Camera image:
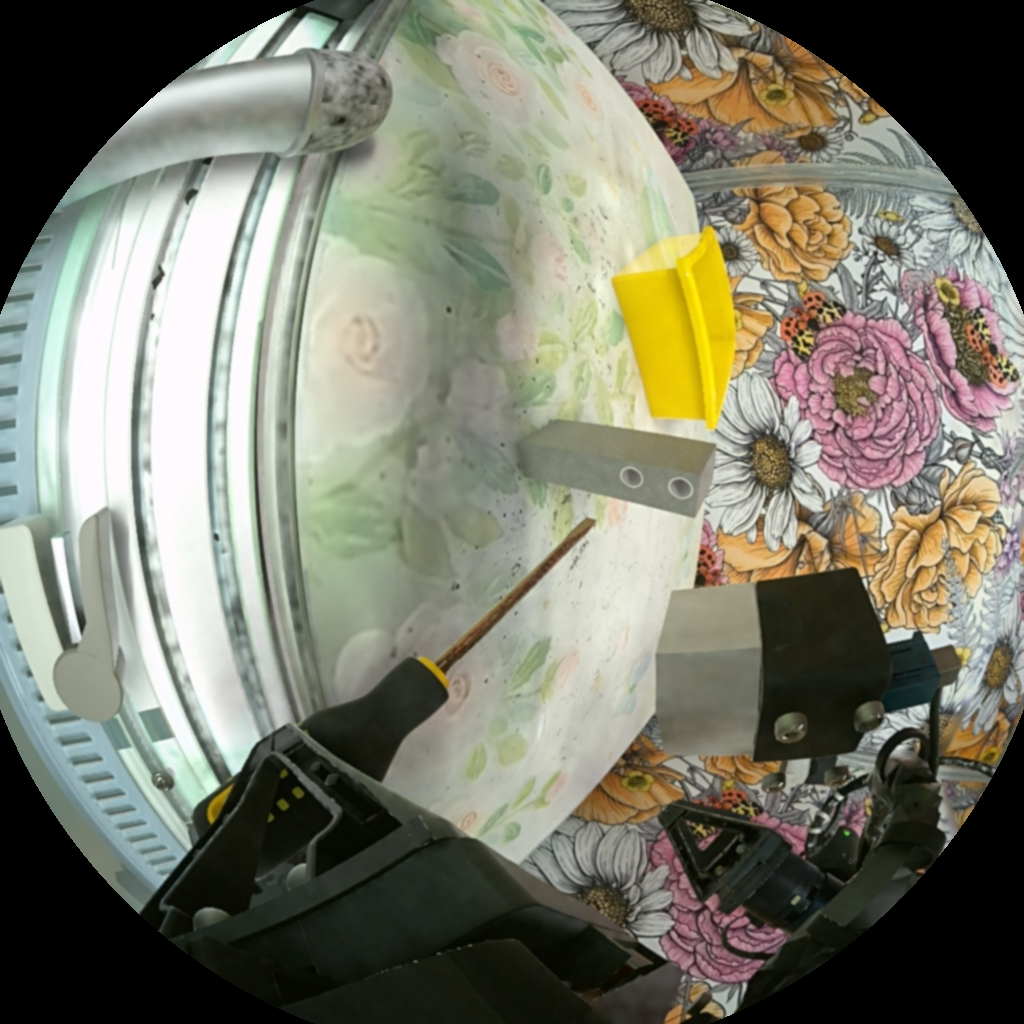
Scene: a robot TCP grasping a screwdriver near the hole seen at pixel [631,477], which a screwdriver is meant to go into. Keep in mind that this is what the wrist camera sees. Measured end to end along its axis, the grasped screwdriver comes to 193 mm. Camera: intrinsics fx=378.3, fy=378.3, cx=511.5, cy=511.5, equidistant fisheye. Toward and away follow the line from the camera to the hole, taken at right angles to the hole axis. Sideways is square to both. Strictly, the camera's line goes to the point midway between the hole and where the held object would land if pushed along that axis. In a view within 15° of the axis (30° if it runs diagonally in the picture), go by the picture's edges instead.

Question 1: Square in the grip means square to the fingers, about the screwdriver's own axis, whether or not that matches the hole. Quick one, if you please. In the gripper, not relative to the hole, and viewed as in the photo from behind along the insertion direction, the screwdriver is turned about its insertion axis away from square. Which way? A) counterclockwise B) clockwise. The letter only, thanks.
B
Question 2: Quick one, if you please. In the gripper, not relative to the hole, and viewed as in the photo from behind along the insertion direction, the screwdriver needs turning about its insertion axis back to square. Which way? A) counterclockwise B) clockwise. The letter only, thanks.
A
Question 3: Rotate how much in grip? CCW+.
+18°
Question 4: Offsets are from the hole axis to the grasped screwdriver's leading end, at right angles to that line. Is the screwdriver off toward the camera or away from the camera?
away from the camera
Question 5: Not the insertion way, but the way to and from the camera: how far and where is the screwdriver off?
9.4 mm too far from the camera
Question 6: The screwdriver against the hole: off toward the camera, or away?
away
